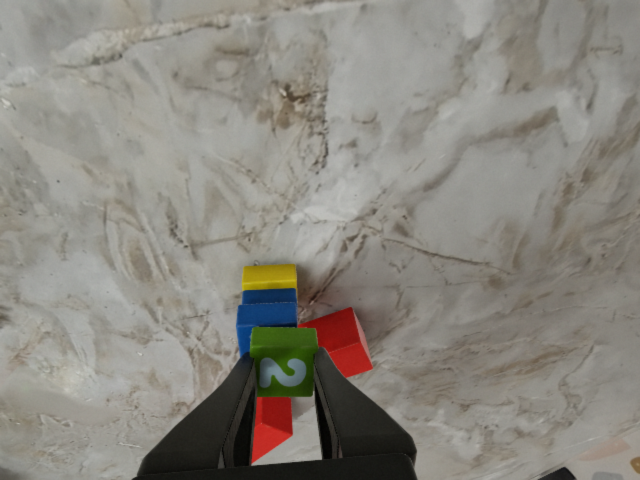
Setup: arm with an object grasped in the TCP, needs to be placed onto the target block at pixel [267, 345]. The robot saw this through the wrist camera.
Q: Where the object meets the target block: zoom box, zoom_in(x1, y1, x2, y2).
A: zoom_in(210, 250, 370, 410)
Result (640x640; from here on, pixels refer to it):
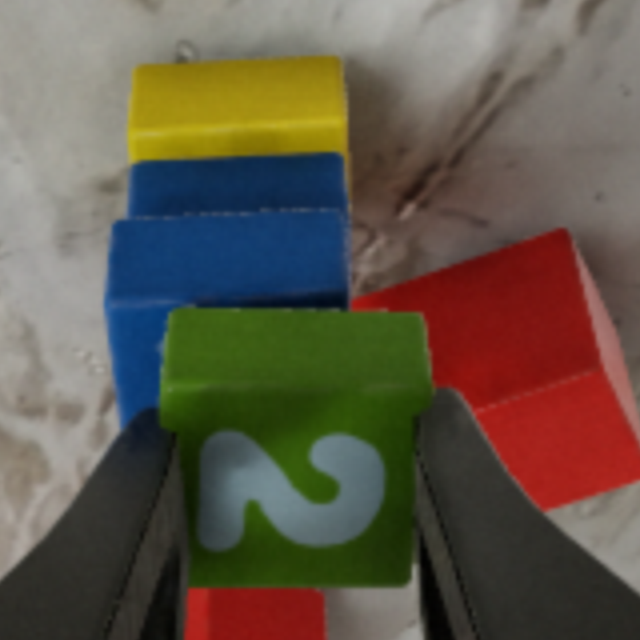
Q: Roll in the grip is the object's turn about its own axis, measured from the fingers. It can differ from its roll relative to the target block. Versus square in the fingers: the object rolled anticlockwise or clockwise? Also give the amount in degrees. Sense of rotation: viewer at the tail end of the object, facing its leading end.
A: clockwise, 6 degrees
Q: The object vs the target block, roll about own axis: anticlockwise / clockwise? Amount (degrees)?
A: clockwise, 5 degrees
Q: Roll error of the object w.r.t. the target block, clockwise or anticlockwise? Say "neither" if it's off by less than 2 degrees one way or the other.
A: clockwise
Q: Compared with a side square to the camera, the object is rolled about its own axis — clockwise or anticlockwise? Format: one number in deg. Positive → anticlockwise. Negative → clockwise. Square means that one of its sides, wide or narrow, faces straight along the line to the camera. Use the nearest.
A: -3
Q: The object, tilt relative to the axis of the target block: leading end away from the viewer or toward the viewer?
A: away
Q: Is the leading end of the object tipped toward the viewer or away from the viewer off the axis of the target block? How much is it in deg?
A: away, 11 degrees
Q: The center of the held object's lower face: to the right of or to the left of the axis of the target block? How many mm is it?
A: right, 6.9 mm
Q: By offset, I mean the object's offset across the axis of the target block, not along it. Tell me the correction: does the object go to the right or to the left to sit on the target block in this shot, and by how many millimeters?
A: To the left, 6.9 millimeters
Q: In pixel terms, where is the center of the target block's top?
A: [231, 380]
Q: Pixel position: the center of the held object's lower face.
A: [291, 406]
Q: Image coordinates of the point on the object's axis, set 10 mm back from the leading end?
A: [291, 467]
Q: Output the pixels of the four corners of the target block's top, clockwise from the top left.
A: [98, 306], [348, 289], [352, 447], [123, 464]
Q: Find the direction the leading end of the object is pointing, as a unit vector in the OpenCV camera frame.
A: [-0.09, -0.40, 0.91]
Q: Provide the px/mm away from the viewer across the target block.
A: 5.6
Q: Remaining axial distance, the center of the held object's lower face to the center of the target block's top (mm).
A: 4.8 mm
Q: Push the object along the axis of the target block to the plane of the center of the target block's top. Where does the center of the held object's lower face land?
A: [290, 374]
